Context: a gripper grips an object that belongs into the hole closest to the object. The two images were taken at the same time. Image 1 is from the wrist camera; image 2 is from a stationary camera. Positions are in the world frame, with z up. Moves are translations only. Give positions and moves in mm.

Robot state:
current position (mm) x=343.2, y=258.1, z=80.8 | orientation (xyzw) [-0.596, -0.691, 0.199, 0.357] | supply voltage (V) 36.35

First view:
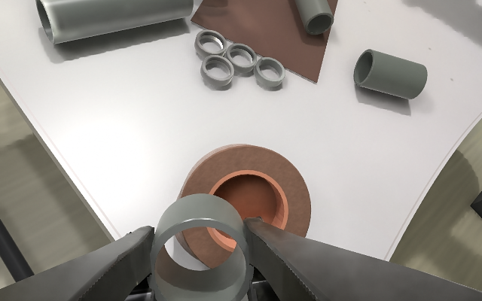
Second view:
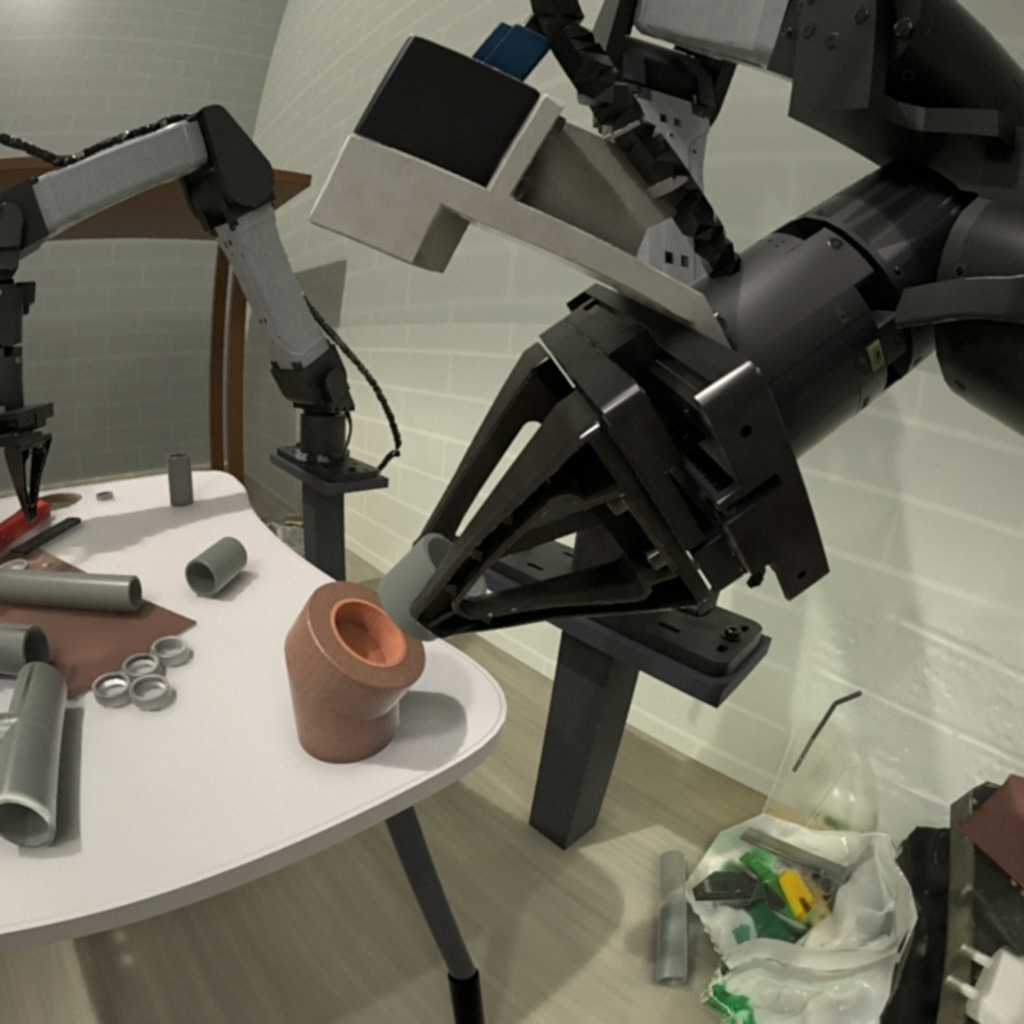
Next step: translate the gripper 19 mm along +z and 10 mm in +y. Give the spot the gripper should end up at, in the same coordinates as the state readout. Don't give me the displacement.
x=343.2, y=268.1, z=99.8
